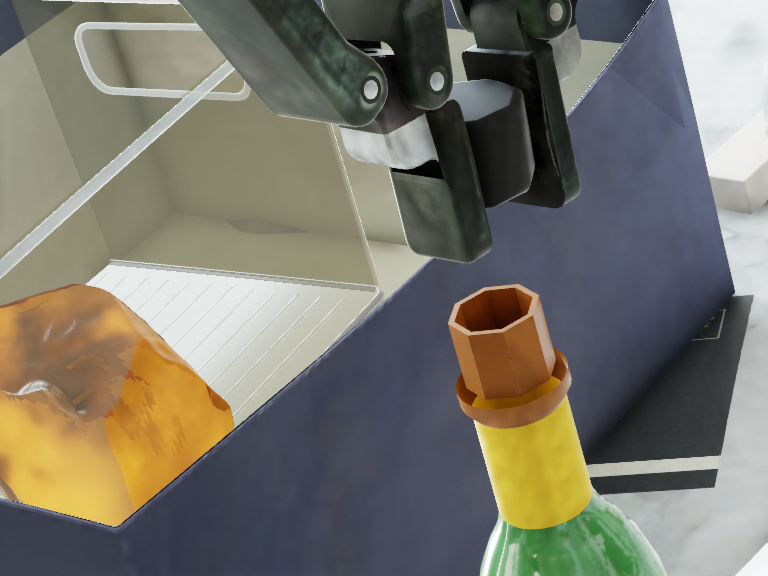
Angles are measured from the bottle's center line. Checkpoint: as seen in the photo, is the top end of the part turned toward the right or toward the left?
right

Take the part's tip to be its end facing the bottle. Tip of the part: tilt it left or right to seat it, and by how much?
Right by 4°

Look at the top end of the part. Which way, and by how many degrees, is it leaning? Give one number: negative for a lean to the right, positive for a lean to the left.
-4°

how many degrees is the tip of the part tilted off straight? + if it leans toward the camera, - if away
+3°

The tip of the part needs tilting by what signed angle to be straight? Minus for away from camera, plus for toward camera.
-3°

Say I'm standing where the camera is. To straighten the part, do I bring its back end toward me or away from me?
Toward

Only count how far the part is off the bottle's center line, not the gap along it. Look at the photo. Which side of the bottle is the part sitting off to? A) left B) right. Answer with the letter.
B
